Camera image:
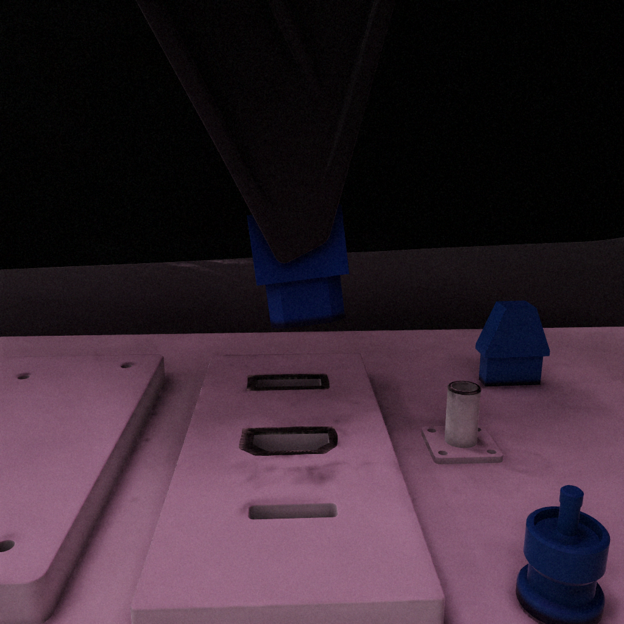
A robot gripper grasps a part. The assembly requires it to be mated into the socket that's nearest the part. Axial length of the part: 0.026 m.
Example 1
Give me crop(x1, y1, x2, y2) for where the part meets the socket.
crop(130, 210, 400, 480)
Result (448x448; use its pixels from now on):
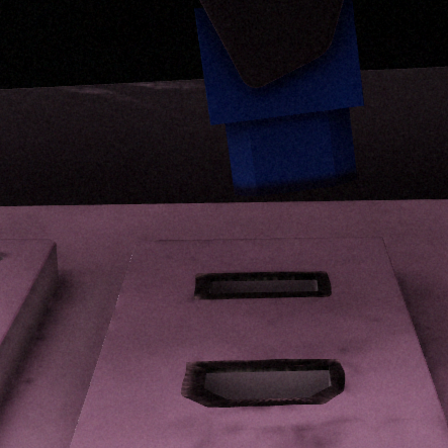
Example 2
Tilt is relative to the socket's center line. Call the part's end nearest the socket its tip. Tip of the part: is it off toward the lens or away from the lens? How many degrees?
Toward the lens, 7°
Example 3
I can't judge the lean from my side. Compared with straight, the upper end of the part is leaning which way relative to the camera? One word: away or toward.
away
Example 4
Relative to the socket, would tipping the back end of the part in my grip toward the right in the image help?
Yes
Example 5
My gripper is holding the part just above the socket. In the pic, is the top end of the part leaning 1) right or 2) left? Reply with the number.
2
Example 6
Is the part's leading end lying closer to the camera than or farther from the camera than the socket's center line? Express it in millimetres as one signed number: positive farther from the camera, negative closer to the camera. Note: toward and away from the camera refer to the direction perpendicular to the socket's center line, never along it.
6
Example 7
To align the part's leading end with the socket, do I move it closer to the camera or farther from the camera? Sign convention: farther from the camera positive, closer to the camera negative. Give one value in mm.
-6
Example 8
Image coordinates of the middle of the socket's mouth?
(267, 382)
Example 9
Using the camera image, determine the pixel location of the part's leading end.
(295, 185)
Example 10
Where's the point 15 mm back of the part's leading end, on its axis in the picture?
(282, 81)
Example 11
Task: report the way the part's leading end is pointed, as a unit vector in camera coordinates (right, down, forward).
[0.12, 0.98, 0.16]
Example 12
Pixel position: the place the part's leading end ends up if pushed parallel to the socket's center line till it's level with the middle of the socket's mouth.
(296, 362)
